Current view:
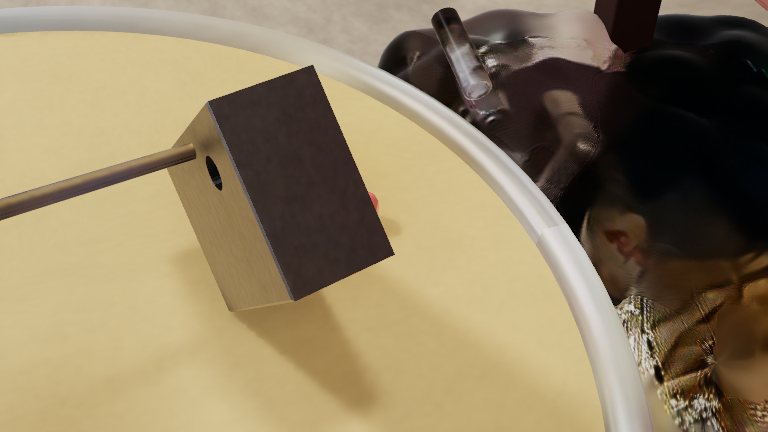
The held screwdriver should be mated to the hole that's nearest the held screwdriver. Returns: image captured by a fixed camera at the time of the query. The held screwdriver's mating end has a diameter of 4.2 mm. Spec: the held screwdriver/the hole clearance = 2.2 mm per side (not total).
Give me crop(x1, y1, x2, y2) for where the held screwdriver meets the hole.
crop(90, 50, 290, 250)
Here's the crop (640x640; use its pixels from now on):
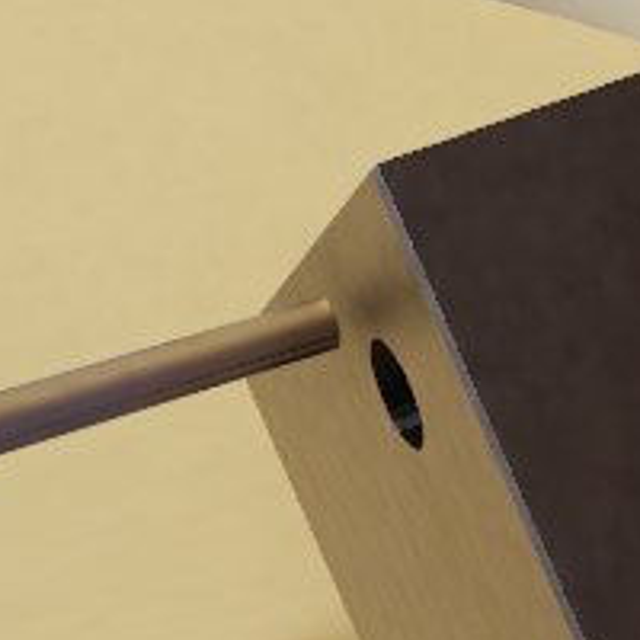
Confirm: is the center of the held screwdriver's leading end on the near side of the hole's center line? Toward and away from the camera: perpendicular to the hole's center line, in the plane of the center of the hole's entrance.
No
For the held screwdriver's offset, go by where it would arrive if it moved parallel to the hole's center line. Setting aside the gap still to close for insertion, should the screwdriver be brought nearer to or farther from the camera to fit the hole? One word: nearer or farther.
nearer
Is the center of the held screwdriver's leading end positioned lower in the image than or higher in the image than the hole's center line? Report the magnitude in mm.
Higher, 6.6 mm
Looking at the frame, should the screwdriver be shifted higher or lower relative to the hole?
Lower
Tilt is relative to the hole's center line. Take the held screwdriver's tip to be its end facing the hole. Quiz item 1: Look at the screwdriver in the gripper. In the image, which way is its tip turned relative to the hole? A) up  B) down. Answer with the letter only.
B
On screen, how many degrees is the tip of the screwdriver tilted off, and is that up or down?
3°, down
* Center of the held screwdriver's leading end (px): [329, 322]
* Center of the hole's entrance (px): [396, 394]
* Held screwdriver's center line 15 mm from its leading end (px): [132, 382]
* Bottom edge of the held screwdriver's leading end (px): [338, 348]
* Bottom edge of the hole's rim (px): [419, 450]
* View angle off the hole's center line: 75°
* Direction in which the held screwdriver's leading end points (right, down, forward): [0.83, -0.32, 0.46]
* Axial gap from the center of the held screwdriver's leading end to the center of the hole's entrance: 1.5 mm
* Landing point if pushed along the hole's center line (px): [348, 315]
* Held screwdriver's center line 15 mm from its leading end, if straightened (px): [133, 395]
